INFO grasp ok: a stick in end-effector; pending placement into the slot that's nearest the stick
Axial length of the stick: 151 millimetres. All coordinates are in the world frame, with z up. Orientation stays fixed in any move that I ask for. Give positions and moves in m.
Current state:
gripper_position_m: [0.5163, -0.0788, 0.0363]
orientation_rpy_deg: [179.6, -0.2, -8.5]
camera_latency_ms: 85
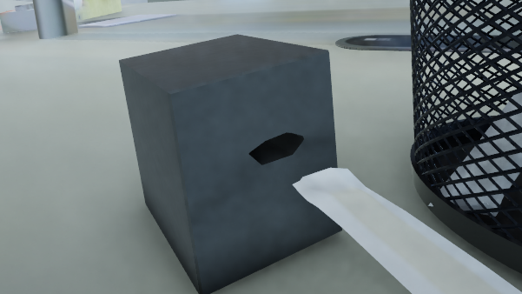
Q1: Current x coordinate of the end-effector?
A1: 0.5163 m
